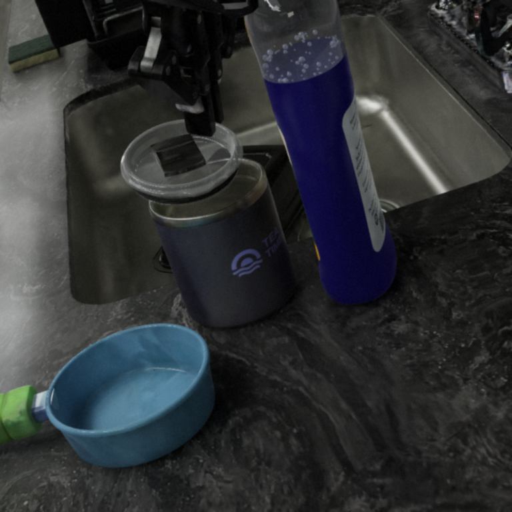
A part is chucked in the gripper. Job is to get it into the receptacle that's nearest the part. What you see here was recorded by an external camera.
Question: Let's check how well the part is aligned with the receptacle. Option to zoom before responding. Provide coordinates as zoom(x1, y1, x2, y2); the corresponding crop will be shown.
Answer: zoom(90, 60, 350, 320)
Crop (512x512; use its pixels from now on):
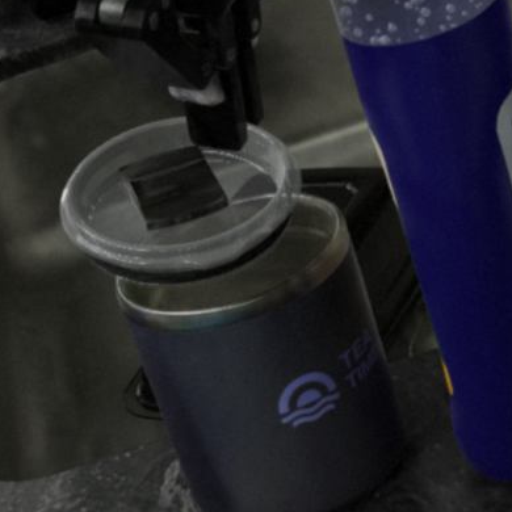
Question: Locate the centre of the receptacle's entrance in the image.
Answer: x=228, y=250
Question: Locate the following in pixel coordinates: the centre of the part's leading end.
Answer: x=186, y=222
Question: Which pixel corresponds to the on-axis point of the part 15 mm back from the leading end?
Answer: x=180, y=189
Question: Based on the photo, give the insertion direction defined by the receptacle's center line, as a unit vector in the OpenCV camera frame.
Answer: [0.27, 0.83, 0.49]
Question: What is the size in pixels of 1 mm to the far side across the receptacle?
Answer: 1.1
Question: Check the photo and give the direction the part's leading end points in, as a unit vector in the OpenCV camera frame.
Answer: [0.12, 0.75, 0.65]
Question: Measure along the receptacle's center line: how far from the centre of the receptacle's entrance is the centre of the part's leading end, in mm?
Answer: 17.5 mm
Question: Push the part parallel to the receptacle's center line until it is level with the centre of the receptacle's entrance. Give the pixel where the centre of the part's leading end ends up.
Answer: x=200, y=263
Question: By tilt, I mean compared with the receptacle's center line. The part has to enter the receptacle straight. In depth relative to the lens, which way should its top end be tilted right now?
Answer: Away from the lens
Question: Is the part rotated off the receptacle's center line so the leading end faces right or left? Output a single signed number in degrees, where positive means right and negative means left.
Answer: -7
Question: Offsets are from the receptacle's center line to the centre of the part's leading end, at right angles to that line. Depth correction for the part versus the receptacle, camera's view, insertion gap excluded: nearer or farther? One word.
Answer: farther
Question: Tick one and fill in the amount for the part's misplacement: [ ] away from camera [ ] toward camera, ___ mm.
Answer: Toward camera, 3.1 mm
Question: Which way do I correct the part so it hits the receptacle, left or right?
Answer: right
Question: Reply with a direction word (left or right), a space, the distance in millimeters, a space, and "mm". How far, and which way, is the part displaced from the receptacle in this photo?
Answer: left 11.3 mm
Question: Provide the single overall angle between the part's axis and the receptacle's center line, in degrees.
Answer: 14°
